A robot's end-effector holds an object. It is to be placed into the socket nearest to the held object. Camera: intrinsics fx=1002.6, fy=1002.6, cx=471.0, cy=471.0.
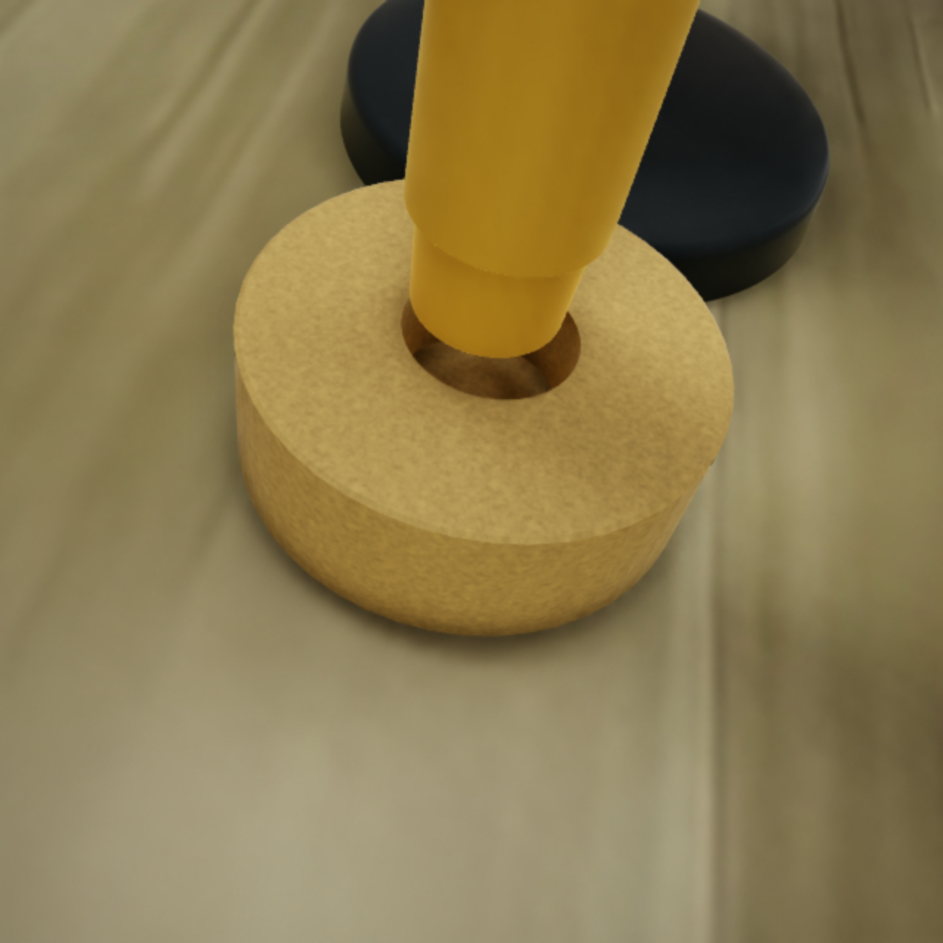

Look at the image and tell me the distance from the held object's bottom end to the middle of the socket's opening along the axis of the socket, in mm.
4.0 mm
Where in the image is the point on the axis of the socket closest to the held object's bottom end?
(496, 312)
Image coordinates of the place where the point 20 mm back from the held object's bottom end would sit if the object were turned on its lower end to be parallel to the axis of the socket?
(510, 199)
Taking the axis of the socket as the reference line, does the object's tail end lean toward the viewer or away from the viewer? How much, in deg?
0°
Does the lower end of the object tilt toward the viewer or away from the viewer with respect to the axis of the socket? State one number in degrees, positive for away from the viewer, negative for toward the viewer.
0
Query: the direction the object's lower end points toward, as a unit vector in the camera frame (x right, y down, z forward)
[-0.16, 0.61, 0.78]
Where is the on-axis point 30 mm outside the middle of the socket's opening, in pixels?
(530, 172)
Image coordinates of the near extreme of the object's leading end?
(473, 357)
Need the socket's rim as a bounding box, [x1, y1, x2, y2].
[401, 269, 580, 399]
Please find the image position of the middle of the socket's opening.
(491, 331)
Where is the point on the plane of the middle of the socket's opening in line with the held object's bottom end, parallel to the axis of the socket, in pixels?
(482, 322)
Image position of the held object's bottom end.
(486, 303)
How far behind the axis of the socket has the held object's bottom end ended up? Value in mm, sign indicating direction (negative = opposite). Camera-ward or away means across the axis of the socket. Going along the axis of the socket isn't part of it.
1.5
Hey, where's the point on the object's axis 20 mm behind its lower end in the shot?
(511, 198)
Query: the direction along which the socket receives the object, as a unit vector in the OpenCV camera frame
[-0.16, 0.60, 0.78]
